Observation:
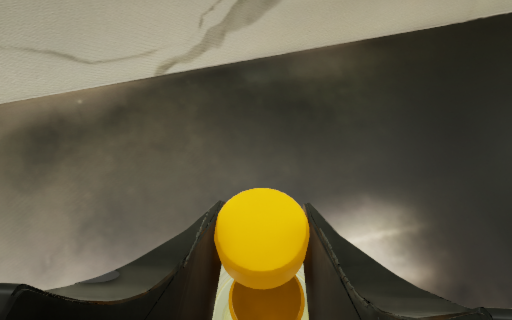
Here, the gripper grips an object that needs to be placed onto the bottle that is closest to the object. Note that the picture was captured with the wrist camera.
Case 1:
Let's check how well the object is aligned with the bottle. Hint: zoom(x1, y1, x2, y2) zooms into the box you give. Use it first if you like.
zoom(100, 80, 340, 320)
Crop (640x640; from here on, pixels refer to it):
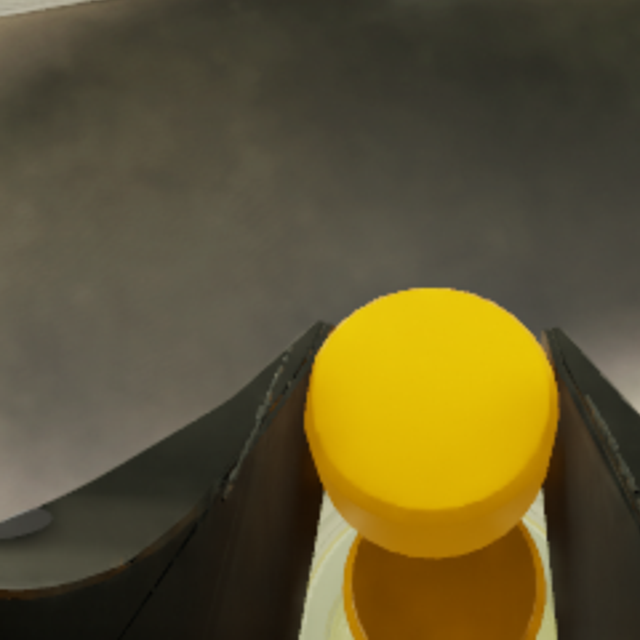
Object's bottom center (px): (432, 439)
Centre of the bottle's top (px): (444, 578)
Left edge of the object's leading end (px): (315, 440)
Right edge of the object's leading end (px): (549, 437)
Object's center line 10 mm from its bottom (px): (430, 410)
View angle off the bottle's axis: 7 degrees
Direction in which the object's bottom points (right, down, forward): [0.03, 0.58, 0.82]
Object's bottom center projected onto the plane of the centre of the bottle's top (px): (432, 463)
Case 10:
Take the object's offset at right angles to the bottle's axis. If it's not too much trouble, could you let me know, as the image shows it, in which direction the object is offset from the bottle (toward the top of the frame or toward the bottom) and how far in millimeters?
Toward the top of the frame, 17 mm
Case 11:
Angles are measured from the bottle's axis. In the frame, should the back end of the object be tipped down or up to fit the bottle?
down
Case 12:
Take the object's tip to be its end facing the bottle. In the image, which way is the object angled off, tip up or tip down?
Tip down
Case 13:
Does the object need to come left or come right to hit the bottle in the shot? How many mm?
Right, 2 mm
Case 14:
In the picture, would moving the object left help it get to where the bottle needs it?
No
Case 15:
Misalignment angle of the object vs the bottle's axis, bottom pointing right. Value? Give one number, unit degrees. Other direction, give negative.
1
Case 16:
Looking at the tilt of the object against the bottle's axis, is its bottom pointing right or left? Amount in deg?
1 degree right
